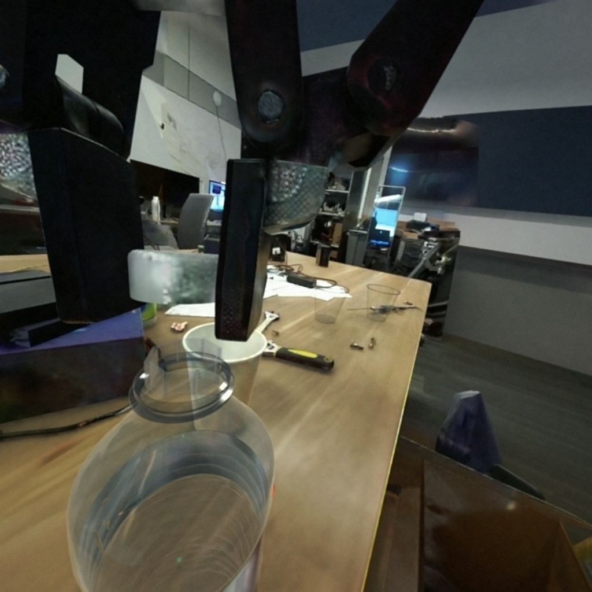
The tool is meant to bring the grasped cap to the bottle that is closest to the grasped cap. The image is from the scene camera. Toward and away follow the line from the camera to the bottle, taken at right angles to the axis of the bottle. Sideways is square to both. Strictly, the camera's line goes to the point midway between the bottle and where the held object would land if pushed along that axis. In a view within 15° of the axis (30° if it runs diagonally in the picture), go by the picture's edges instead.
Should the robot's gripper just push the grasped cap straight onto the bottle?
No. Tilt the grasped cap's tail end 9° to the near side, pivoting on its lower end. Then slide it straight on.
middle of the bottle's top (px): [186, 354]
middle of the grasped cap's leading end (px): [186, 294]
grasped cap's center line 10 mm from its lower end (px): [186, 258]
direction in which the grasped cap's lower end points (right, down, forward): [-0.07, 0.99, 0.15]
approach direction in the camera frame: [-0.14, 0.95, 0.29]
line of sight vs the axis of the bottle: 59°
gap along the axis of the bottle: 18.4 mm
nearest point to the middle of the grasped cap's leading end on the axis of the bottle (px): [187, 294]
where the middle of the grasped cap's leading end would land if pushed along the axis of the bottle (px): [185, 354]
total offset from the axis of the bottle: 0.3 mm
